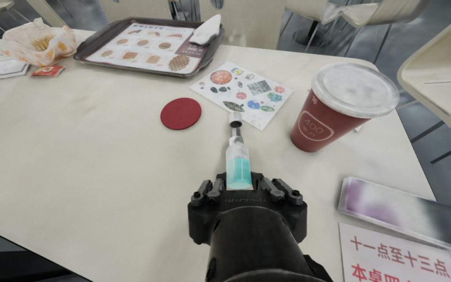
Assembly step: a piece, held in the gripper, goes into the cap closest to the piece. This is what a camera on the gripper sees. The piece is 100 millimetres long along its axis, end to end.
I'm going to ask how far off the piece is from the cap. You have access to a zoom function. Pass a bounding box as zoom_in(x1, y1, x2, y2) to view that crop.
zoom_in(190, 80, 290, 180)
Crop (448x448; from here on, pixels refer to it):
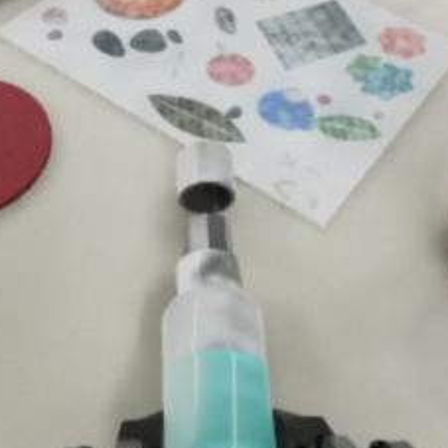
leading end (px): (206, 227)
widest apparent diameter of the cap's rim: 49 px
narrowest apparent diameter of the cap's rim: 29 px
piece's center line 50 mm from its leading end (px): (212, 336)
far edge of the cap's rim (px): (207, 212)
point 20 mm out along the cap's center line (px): (208, 237)
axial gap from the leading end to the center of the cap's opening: 19 mm
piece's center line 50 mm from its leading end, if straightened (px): (212, 340)
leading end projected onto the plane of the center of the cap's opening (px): (204, 189)
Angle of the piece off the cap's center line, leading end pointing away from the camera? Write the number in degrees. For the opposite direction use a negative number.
+5
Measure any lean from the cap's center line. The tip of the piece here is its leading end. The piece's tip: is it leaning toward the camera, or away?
away
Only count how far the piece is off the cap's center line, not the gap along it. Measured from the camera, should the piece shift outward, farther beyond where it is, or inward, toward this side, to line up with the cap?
Outward
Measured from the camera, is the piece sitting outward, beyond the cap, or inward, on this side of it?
Inward
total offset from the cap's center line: 7 mm
